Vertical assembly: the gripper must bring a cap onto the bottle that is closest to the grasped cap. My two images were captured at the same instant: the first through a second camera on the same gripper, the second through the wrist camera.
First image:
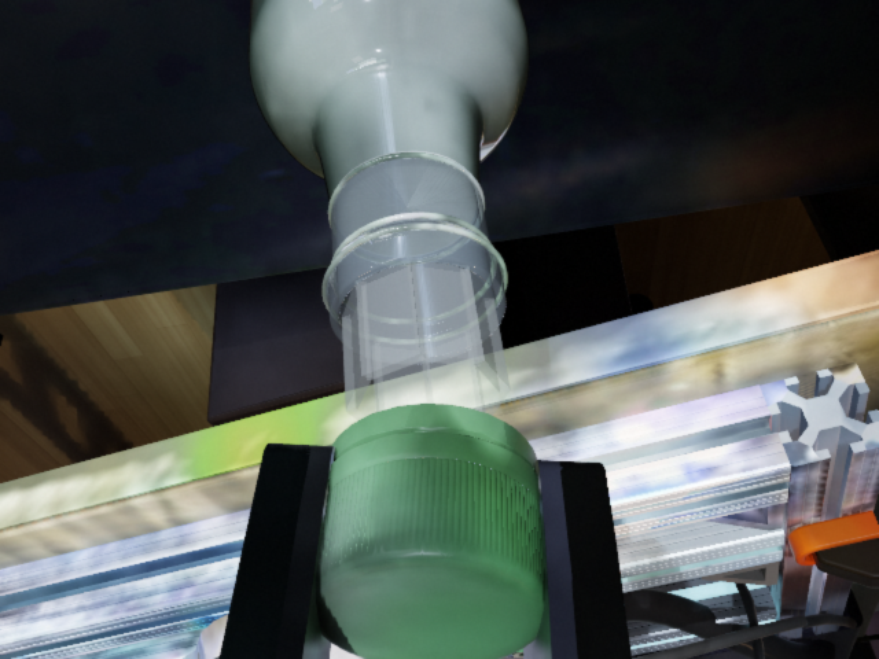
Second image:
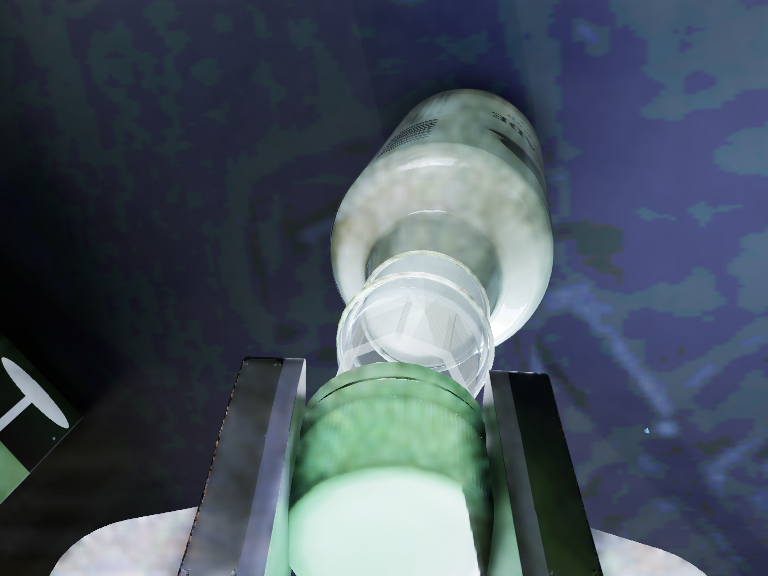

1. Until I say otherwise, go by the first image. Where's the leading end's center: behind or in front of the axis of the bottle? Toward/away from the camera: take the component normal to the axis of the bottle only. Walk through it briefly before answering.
The first image: leading end at (432, 471), bottle at (428, 400)
The second image: leading end at (393, 439), bottle at (400, 399)
Let g be the gap along the axis, d the offset away from the first image's camera, and s the offset to the right in the first image
s ≈ -0.4 mm
In the first image it looks 8.3 mm out along the axis: 0.85 g + 0.52 d = 8.3
In the second image it looks 5.3 mm out along the axis: 0.48 g - 0.85 d + 0.23 s = 5.3
Solving: g = 10.1 mm, d = -0.6 mm
Answer: In front

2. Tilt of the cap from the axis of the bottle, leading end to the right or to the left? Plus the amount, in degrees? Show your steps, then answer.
Leading end at (432, 471)
10 mm back along its center line: (430, 546)
If it were straight, that would be at (441, 552)
The difference has a component of 10.1 px to the left
At about 9.09 px/mm, that's 10.1 / 9.09 = 1.1 mm
Its back end leans asin(1.1 / 10) = 6° that way, so its leading end points to the right
Answer: 6 degrees right

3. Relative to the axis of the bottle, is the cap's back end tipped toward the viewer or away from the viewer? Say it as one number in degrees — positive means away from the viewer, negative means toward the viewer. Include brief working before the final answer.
If it were straight, the cap would be seen about 63° from end-on
It's seen about 54° from end-on
Its back end leans 63 - 54 = 9° toward the viewer, so its leading end points away from the viewer
Answer: -9
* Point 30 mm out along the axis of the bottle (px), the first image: (455, 644)
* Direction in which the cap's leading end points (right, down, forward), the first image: [0.02, -0.70, 0.71]
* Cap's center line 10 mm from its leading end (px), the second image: (391, 493)
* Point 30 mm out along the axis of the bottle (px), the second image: (364, 527)
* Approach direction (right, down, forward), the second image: [0.15, -0.34, 0.93]
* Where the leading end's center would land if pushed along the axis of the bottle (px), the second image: (403, 403)
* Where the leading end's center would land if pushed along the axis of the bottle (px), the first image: (424, 398)
